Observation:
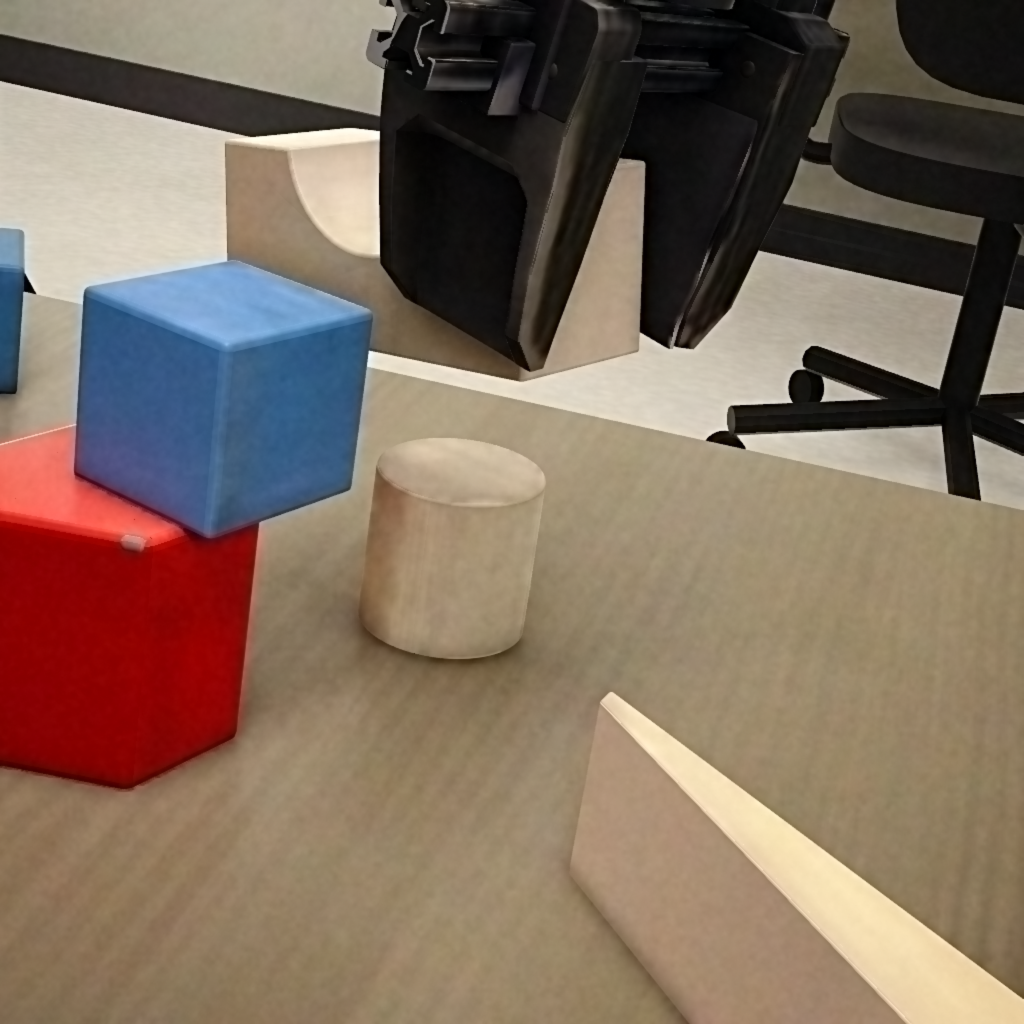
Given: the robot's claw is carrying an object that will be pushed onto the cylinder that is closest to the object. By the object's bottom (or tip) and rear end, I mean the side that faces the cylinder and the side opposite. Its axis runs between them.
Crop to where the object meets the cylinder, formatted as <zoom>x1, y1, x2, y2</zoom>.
<zoom>200, 100, 790, 690</zoom>
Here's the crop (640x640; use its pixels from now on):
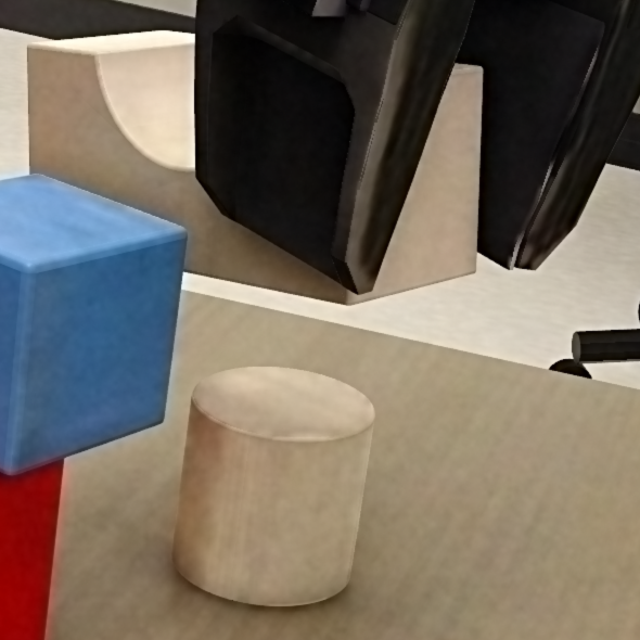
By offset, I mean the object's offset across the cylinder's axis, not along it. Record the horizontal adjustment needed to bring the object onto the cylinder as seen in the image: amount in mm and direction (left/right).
8.6 mm right
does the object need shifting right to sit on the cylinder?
yes
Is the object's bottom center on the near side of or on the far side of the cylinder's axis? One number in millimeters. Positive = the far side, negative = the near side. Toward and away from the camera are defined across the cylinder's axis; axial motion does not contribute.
-16.4
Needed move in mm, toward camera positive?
-16.4 mm
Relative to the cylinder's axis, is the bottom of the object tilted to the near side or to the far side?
near side
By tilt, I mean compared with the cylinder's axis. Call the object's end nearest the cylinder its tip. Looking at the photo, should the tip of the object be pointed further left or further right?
It should be pointed further left.
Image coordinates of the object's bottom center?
[247, 256]
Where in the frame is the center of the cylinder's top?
[284, 400]
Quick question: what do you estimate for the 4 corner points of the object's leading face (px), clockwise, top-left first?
[29, 240], [165, 215], [478, 273], [348, 306]
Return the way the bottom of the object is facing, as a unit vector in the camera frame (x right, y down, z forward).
[-0.02, 0.95, 0.30]
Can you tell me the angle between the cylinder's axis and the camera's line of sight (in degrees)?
68
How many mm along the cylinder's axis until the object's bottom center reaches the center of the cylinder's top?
28.2 mm
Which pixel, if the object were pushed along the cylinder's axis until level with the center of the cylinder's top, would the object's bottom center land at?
[223, 432]
